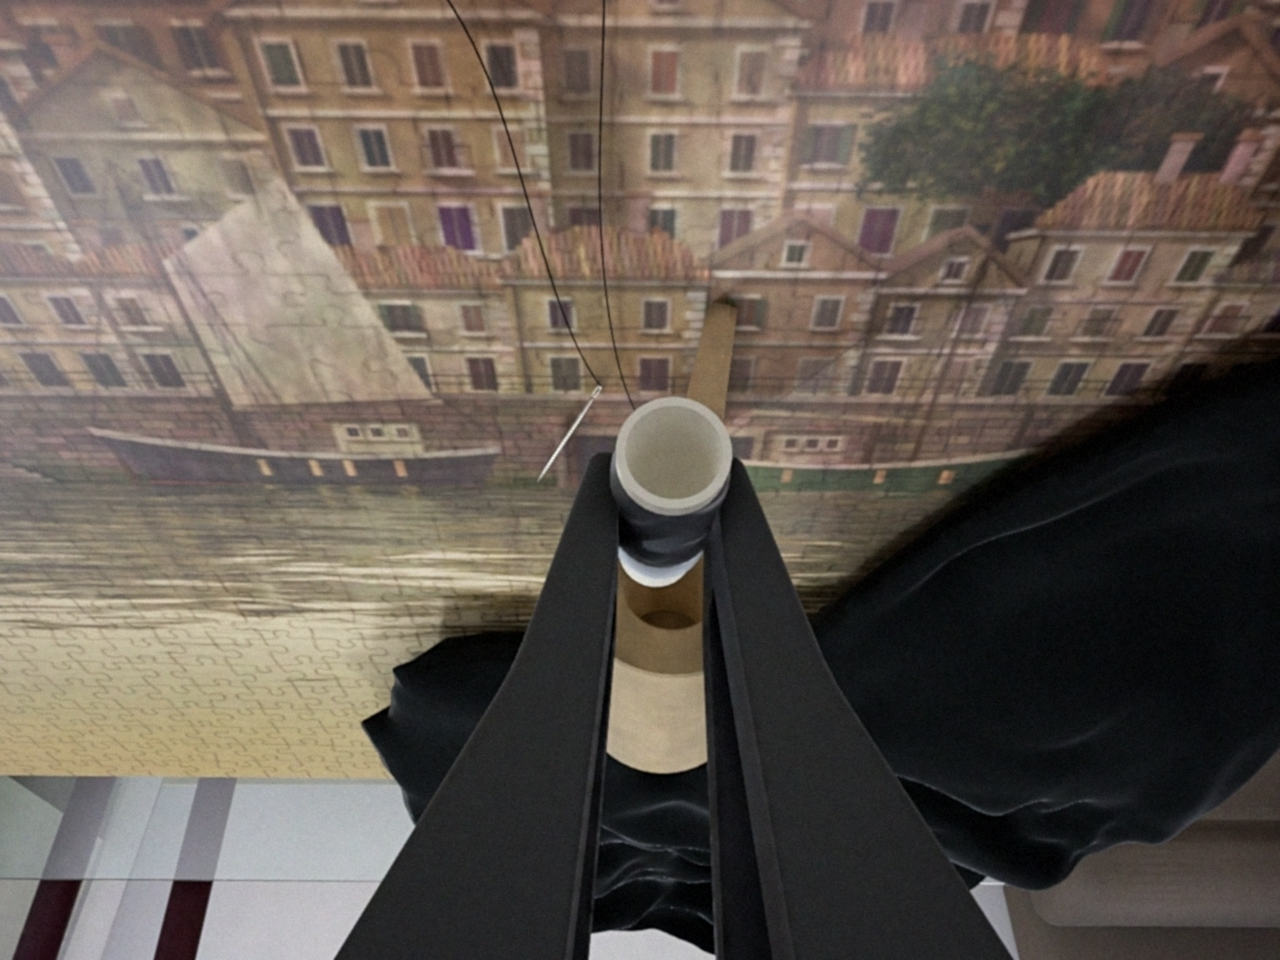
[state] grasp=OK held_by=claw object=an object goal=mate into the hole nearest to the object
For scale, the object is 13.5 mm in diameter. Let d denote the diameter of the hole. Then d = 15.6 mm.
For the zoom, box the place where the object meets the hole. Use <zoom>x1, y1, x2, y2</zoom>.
<zoom>420, 250, 920, 750</zoom>
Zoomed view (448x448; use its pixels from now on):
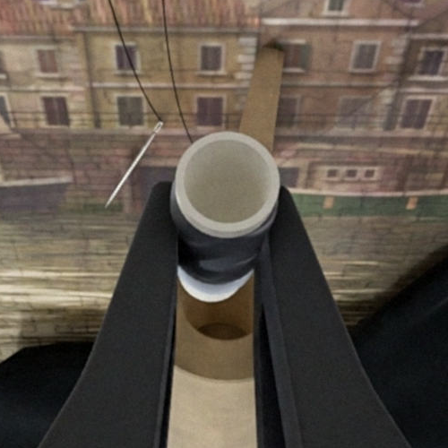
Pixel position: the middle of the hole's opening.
(224, 302)
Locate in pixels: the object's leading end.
(211, 268)
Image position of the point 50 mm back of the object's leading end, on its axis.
(226, 186)
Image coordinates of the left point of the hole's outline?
(181, 299)
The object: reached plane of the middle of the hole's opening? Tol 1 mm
No
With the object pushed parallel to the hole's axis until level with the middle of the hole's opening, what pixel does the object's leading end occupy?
(209, 297)
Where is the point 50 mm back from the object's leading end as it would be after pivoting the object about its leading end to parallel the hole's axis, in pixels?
(224, 41)
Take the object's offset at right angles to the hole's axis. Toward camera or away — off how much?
0.9 mm away from the camera.
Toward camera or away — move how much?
0.9 mm toward the camera.
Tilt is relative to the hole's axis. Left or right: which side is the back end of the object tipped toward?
Right
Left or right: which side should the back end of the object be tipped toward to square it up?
Left
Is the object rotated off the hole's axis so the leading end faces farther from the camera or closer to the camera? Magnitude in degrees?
Farther, 24 degrees
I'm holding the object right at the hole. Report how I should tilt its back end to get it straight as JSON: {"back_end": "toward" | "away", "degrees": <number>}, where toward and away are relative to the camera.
{"back_end": "away", "degrees": 24}
